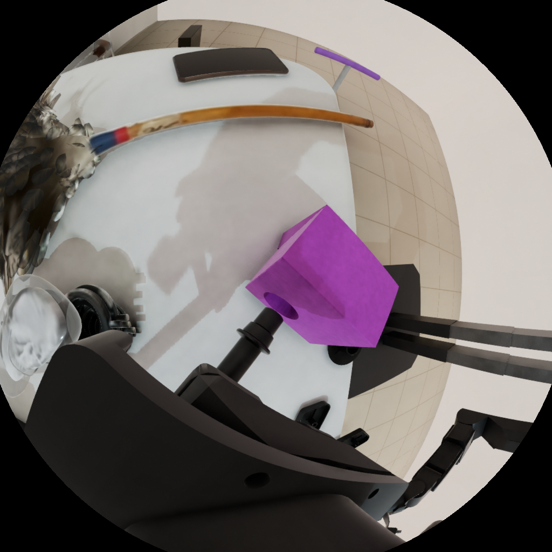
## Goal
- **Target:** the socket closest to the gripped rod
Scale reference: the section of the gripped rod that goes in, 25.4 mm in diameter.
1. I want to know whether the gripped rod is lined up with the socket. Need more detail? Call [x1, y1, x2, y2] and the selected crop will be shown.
[180, 200, 360, 380]
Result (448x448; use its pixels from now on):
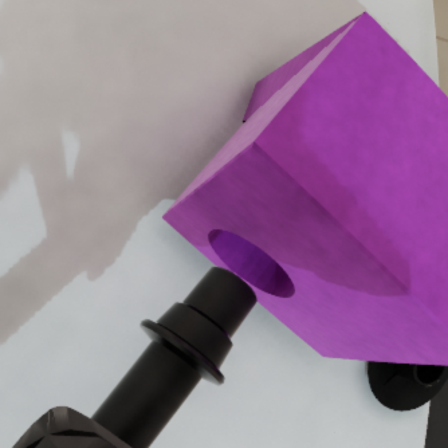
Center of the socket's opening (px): (250,265)
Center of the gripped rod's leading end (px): (234,283)
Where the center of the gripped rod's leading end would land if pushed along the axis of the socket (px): (261,247)

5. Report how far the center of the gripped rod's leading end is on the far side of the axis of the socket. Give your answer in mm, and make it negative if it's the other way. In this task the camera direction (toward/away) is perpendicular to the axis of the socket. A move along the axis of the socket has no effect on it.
-17

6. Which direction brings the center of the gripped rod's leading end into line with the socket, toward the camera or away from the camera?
Away
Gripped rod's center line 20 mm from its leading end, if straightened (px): (187,344)
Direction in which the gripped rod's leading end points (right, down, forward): [0.57, -0.70, 0.42]
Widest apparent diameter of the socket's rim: 105 px
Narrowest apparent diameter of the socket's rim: 34 px
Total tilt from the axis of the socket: 0 degrees
